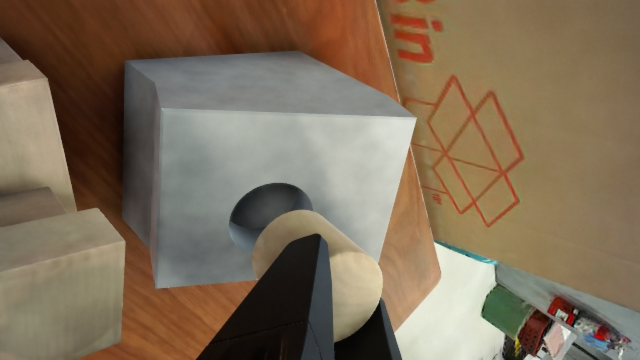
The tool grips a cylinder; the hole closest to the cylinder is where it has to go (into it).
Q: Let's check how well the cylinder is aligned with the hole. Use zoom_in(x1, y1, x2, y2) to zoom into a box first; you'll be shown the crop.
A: zoom_in(170, 130, 400, 360)
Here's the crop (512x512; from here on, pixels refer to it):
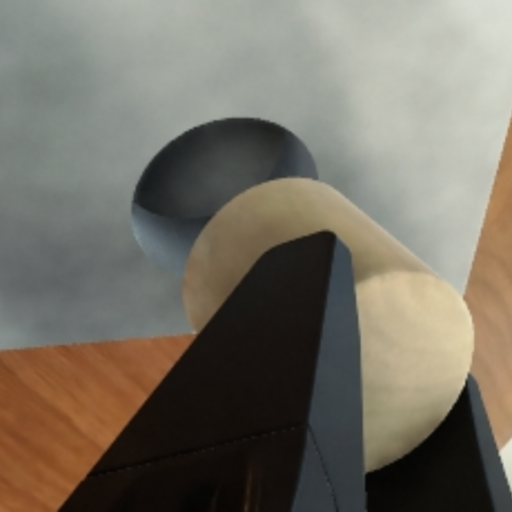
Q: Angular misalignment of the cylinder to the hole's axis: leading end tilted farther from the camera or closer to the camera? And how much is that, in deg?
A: 3.0 deg farther
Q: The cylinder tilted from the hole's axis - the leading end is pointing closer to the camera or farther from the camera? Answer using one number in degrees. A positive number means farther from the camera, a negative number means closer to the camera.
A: 3.0
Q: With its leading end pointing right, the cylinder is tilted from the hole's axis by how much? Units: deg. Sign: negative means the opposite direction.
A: -11.1
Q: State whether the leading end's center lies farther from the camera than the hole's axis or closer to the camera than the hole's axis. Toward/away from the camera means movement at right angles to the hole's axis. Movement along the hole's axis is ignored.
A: farther
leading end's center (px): (274, 268)
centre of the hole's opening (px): (227, 201)
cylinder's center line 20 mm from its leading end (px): (341, 336)
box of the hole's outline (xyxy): [131, 117, 318, 280]
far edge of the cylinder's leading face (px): (308, 336)
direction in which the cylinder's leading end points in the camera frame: [-0.48, -0.34, 0.81]
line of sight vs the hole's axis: 36.6 deg
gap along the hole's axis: 18 mm
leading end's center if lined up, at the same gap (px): (259, 266)
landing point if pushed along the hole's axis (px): (241, 203)
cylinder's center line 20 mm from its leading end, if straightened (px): (318, 356)
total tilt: 11.5 deg
